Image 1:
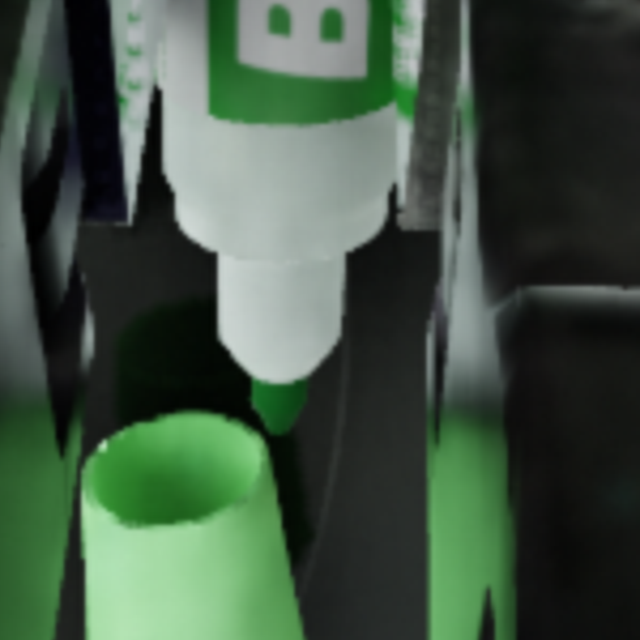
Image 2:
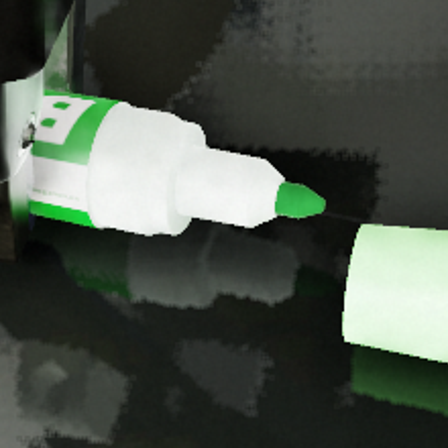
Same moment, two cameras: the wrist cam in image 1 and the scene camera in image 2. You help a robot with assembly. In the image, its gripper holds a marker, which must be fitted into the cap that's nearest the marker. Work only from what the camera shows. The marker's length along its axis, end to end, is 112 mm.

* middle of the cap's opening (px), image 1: (175, 468)
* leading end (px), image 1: (278, 429)
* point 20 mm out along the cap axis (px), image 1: (151, 251)
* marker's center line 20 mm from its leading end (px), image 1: (281, 200)
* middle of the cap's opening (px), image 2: (354, 282)
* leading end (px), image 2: (324, 206)
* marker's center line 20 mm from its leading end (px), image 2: (180, 178)
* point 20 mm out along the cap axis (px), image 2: (204, 261)
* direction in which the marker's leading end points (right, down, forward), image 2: [0.91, 0.21, -0.36]
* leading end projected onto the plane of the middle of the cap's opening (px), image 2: (365, 211)
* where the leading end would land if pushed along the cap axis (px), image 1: (283, 486)
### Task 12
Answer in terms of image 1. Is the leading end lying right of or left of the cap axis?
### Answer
right
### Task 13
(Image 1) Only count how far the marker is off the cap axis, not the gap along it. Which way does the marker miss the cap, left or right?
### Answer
right
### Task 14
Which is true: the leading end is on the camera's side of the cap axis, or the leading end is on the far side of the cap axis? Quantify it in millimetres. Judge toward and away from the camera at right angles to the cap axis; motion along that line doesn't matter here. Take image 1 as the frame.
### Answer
4.2 mm to the camera's side
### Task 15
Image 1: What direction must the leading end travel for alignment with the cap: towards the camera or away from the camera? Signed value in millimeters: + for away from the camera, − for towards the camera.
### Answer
4.2
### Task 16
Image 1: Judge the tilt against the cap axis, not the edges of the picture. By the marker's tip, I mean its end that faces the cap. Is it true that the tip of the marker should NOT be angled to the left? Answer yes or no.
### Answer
yes
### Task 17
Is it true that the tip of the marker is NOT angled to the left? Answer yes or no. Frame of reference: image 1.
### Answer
no
